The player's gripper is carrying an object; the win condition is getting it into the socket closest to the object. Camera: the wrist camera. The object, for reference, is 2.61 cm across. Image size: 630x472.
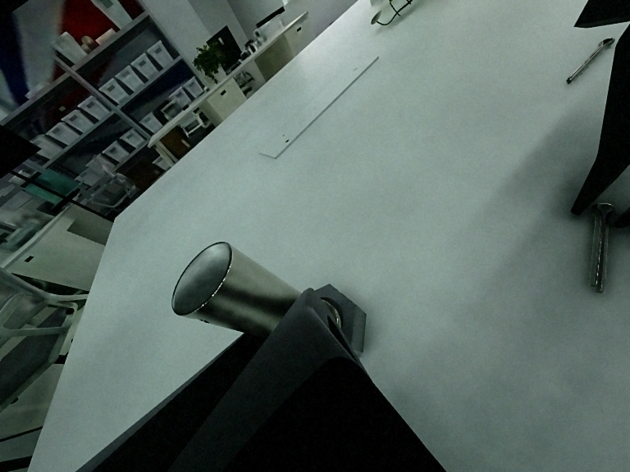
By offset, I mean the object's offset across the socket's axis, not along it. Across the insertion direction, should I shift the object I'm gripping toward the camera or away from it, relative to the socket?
I should shift it away from the camera.

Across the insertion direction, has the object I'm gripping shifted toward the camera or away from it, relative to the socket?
It has shifted toward the camera.

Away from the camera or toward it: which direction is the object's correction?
Away from the camera.

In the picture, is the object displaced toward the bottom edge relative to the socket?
Yes

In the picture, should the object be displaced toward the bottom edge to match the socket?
No

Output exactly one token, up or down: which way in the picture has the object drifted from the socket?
down
